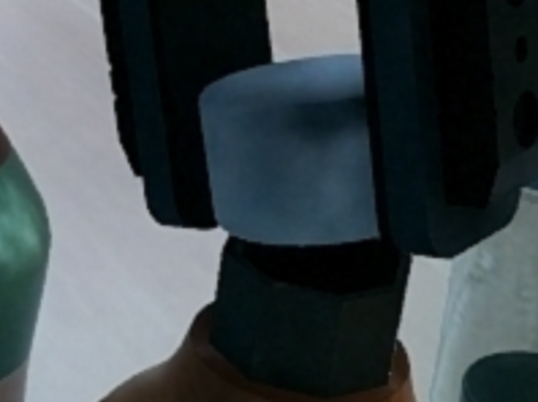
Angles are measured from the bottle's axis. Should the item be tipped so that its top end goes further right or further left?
right
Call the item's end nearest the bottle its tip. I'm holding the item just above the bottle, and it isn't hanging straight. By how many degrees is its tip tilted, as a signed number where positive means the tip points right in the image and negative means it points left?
16°
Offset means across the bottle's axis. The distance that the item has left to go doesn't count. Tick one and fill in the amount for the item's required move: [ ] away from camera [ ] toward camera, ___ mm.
Toward camera, 4.4 mm
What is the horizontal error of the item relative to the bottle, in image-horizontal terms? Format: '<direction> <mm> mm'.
right 0.9 mm
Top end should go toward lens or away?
toward
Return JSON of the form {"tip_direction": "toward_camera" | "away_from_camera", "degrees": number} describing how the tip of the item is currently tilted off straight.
{"tip_direction": "toward_camera", "degrees": 7}
